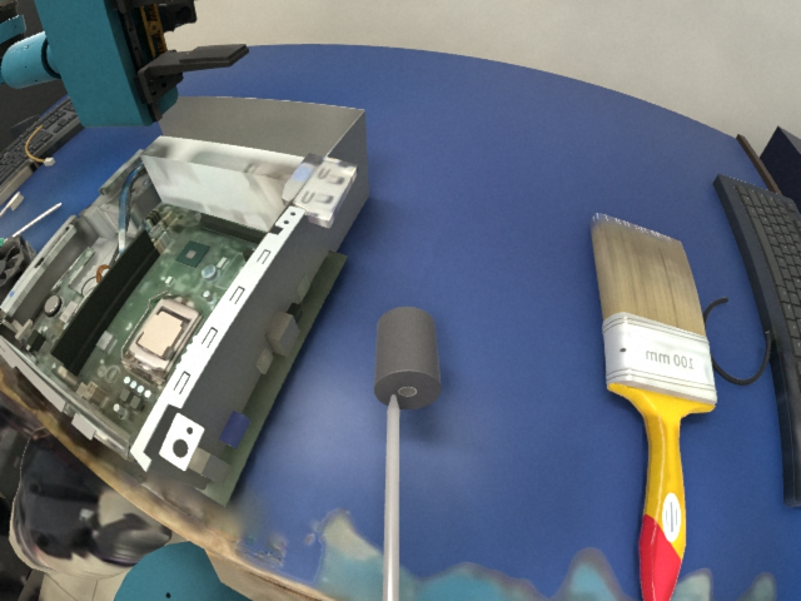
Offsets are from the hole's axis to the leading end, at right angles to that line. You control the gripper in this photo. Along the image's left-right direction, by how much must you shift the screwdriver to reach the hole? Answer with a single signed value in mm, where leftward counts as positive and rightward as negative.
-7.4 mm
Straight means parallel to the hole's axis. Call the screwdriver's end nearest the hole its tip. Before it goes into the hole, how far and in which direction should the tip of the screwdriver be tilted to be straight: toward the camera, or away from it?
5.5° toward the camera
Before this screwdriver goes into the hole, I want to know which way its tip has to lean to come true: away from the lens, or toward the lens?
Toward the lens
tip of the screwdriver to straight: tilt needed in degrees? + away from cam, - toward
-5.5°
